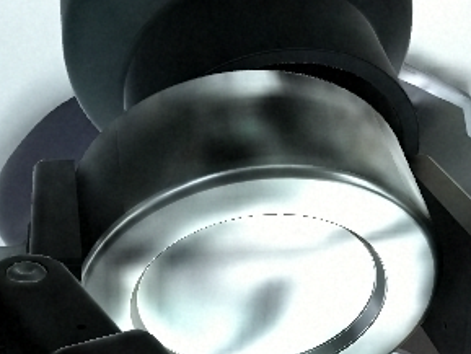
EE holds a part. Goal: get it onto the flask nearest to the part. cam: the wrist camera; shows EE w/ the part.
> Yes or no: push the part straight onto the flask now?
No. Move the part 8 mm to the right and 2 mm toward the viewer. Then push it straight on.
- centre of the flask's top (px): x=276, y=166
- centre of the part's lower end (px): x=234, y=199
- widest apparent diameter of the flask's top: 291 px
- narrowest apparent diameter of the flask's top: 210 px
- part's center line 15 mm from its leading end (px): x=250, y=267
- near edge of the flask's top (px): x=247, y=54
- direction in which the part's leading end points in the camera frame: [-0.03, -0.61, 0.79]
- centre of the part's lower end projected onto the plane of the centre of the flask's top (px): x=231, y=186
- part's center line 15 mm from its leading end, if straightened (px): x=251, y=265
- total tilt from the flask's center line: 2 degrees
